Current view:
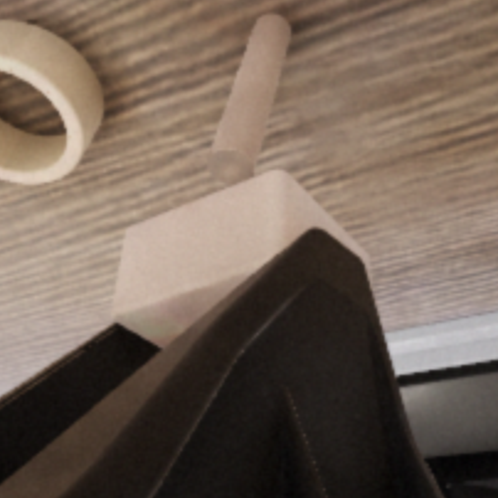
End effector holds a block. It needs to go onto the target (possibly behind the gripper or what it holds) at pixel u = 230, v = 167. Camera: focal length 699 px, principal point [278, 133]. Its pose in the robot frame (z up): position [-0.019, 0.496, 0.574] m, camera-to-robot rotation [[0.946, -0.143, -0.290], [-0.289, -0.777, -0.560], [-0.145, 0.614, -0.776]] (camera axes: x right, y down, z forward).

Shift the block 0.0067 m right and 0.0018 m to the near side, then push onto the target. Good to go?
Not yet. That move goes the wrong way. Swing the block's back end 10° left and 8° to the near side, pivoting on its leading end. Move the block 0.0067 m left and 0.0018 m to the near side. Then push it straight on.

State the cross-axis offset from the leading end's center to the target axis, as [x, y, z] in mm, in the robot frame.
[-4.9, 4.9, 0.0]

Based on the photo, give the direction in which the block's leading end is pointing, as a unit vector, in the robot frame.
[-0.08, 0.20, -0.98]

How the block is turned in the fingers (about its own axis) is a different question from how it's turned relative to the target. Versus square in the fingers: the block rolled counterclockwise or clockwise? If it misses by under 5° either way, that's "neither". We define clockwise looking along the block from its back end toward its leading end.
Clockwise

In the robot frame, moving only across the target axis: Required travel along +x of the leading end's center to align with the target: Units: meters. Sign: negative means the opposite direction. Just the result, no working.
-0.0049

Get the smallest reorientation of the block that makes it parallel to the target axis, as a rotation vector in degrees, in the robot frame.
[-11, -5, 0]

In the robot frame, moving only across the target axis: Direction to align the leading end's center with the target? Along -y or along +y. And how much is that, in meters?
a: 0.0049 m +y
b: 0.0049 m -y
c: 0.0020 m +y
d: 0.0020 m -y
a
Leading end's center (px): [250, 243]
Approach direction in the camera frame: [0.15, -0.61, 0.78]
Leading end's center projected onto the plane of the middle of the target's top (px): [264, 184]
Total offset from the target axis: 0.0069 m
